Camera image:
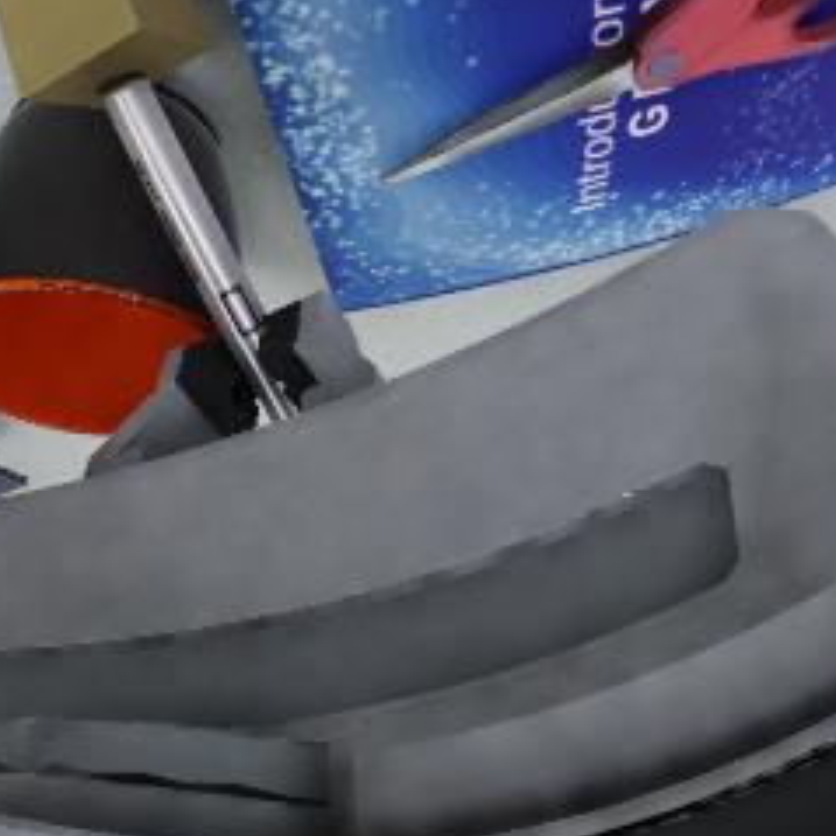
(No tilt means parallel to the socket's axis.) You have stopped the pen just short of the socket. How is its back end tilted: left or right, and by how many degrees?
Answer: Right, 5°

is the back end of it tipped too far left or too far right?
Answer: right

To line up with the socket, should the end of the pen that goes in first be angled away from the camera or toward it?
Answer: away

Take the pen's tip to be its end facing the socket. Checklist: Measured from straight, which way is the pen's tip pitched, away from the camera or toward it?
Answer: The tip is pitched 10° toward the camera.

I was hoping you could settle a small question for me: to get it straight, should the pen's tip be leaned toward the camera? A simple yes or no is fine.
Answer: No
